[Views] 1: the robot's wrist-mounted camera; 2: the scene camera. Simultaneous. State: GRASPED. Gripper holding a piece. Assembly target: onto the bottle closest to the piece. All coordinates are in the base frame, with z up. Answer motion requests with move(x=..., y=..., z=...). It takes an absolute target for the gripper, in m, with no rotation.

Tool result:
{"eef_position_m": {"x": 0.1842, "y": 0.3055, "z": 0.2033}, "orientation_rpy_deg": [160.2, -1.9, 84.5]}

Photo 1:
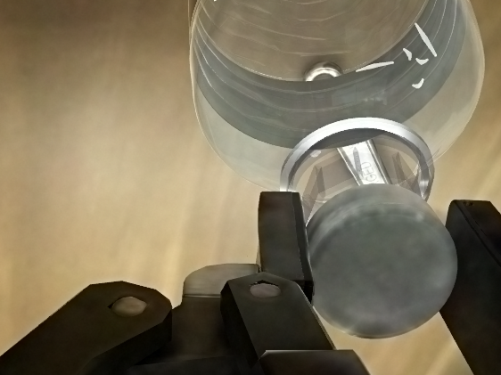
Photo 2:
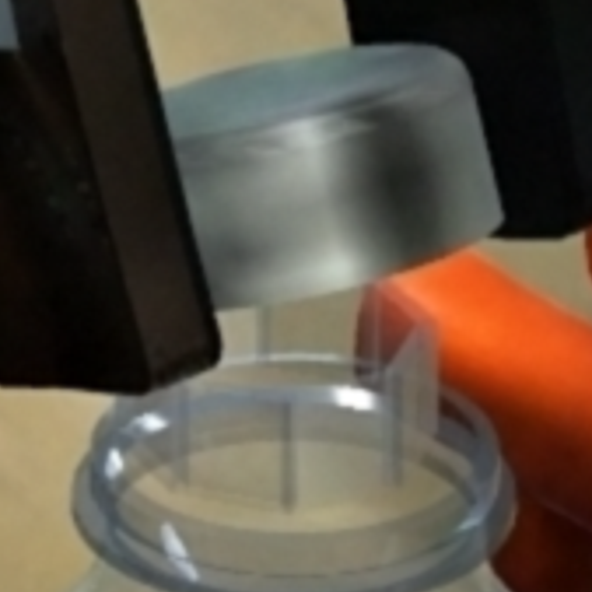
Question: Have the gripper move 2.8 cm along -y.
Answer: move(x=0.1842, y=0.2775, z=0.2033)
